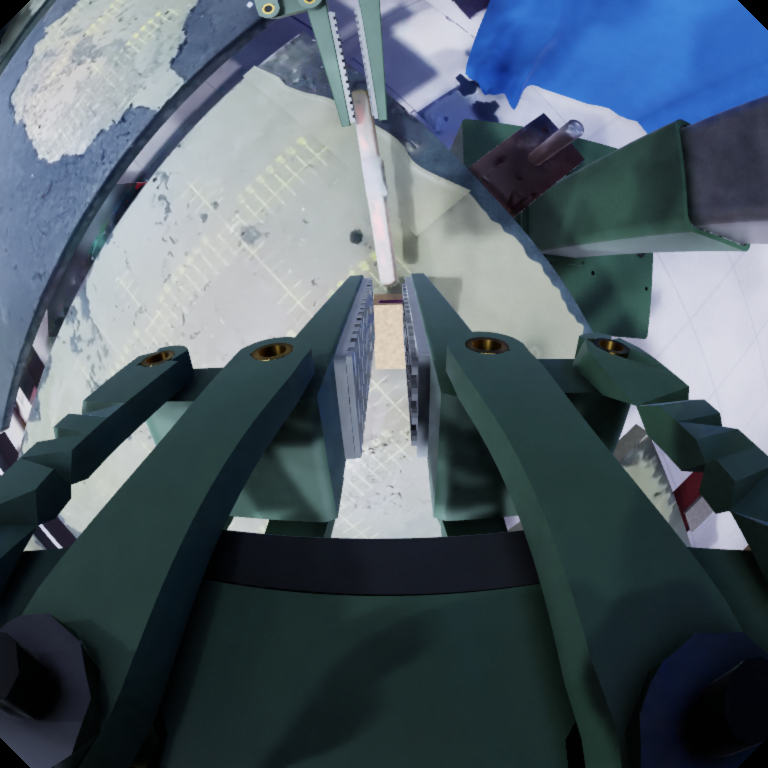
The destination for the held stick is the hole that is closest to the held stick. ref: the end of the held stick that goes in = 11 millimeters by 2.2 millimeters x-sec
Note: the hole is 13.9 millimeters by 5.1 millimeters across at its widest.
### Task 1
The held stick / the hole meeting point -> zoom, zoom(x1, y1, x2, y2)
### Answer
zoom(350, 210, 450, 310)
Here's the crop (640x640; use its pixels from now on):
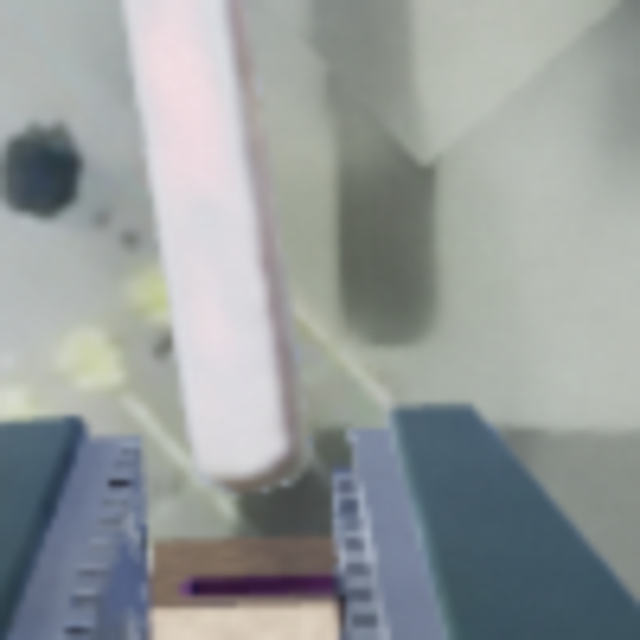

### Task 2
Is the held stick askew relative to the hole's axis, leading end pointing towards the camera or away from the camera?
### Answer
towards

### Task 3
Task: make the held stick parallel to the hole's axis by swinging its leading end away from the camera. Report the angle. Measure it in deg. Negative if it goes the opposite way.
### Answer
+9

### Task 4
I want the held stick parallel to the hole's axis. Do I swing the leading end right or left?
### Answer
left

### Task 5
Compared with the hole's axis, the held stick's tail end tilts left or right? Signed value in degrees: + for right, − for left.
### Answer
-6

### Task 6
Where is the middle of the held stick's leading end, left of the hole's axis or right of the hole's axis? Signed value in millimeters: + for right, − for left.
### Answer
-0.3

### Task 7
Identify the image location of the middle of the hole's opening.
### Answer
[264, 585]

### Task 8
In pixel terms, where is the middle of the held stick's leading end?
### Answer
[258, 492]

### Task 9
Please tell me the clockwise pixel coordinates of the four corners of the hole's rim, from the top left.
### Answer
[190, 579], [337, 575], [339, 592], [189, 596]

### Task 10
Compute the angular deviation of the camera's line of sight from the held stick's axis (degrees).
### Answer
83°

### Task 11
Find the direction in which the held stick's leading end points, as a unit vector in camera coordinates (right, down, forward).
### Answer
[0.14, 0.92, 0.37]

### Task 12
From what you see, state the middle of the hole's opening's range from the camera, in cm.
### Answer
21.8 cm

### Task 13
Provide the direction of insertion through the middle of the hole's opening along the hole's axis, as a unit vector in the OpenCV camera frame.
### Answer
[0.04, 0.86, 0.52]

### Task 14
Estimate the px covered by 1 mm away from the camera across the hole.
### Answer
3.3

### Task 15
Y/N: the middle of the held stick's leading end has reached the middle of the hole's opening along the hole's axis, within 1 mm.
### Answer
no

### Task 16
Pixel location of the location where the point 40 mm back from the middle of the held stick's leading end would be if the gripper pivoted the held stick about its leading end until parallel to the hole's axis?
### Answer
[243, 64]

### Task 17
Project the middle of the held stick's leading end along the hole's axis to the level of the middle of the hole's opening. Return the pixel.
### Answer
[261, 585]
